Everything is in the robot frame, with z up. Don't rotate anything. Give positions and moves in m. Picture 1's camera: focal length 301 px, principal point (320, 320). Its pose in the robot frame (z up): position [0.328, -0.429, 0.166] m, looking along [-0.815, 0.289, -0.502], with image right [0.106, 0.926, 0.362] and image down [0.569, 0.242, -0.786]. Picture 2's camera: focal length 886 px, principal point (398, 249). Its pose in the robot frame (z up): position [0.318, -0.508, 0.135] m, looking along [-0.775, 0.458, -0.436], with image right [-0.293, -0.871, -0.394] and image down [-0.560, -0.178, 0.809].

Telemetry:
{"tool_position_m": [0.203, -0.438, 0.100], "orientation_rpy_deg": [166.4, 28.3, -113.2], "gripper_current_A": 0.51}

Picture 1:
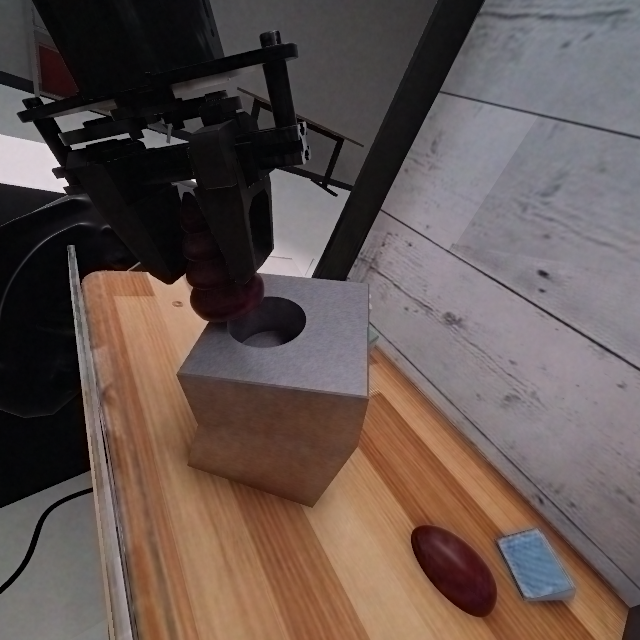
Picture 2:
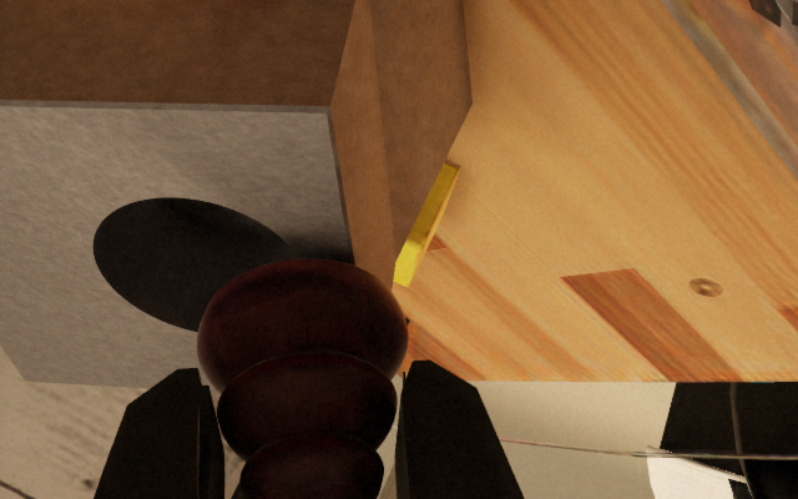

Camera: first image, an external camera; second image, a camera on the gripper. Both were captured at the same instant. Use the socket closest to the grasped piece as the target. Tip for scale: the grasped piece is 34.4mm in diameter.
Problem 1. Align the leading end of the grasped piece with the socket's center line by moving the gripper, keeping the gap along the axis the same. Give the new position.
[0.211, -0.423, 0.105]
